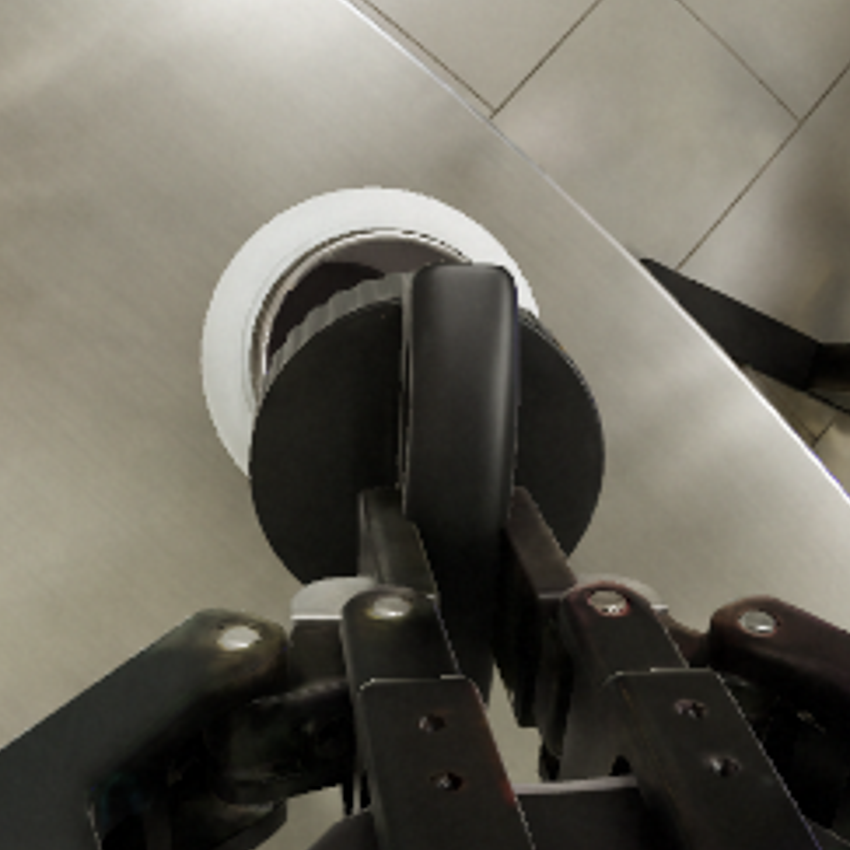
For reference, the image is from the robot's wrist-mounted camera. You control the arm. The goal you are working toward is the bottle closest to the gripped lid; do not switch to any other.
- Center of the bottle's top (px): x=389, y=362
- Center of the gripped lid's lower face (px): x=420, y=435
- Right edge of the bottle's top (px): x=519, y=366
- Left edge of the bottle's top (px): x=255, y=360
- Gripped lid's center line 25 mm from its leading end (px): x=432, y=482
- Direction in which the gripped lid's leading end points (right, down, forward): [0.11, -0.43, 0.90]
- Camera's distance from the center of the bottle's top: 24.2 cm
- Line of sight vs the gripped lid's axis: 21 degrees
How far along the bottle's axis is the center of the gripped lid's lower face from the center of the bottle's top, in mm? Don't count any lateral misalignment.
Hard to tell from nearly end-on: roughly 6 to 31 mm. A side view would settle it.
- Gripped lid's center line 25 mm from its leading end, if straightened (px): x=437, y=447
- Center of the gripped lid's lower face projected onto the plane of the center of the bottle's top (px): x=407, y=427
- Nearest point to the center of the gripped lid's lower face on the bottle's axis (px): x=400, y=364
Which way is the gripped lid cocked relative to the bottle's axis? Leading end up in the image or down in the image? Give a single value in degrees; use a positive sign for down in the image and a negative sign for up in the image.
-15
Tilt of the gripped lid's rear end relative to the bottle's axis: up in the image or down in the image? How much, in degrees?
15 degrees down
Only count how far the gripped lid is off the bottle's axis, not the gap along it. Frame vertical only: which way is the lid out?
Toward the bottom
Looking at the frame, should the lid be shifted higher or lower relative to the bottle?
Higher
